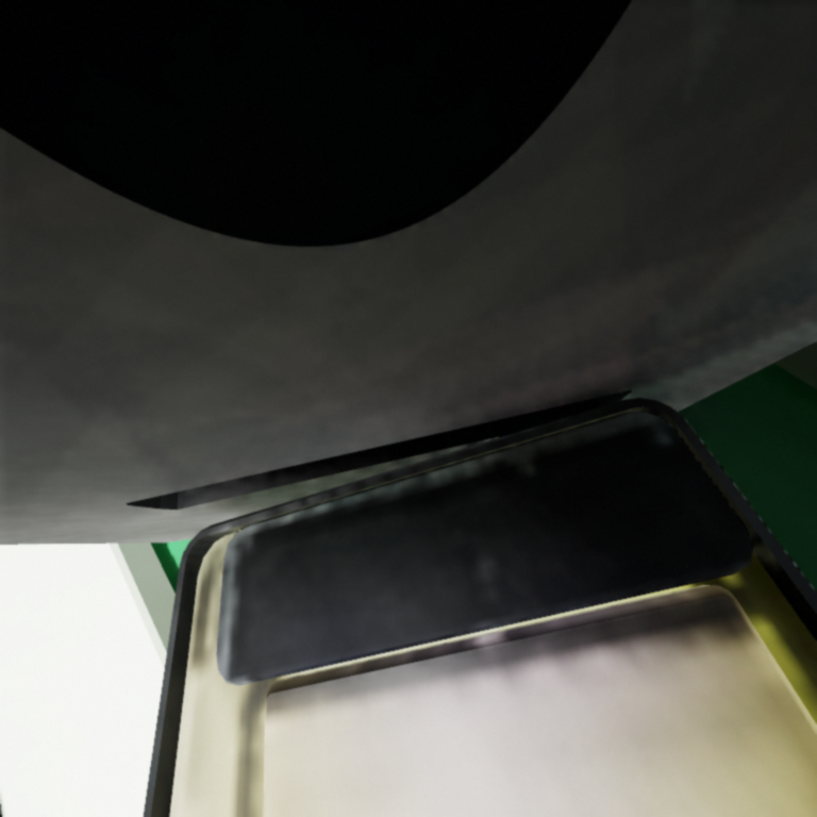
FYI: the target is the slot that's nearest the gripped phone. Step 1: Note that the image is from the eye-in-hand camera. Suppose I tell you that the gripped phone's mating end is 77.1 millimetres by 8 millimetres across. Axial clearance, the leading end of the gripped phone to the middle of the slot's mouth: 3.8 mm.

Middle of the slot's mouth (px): (389, 453)
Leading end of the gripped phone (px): (405, 473)
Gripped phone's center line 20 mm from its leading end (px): (436, 618)
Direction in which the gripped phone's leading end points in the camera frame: [-0.21, -0.84, 0.50]
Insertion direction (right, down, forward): [-0.21, -0.90, 0.39]

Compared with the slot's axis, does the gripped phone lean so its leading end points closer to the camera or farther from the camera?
Farther

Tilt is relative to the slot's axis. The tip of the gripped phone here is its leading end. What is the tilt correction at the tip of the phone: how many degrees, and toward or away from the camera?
7° toward the camera

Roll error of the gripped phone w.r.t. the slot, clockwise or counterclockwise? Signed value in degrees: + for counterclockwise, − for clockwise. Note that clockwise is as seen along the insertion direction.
11

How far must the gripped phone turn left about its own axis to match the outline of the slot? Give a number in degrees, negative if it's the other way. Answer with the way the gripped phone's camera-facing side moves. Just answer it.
-11
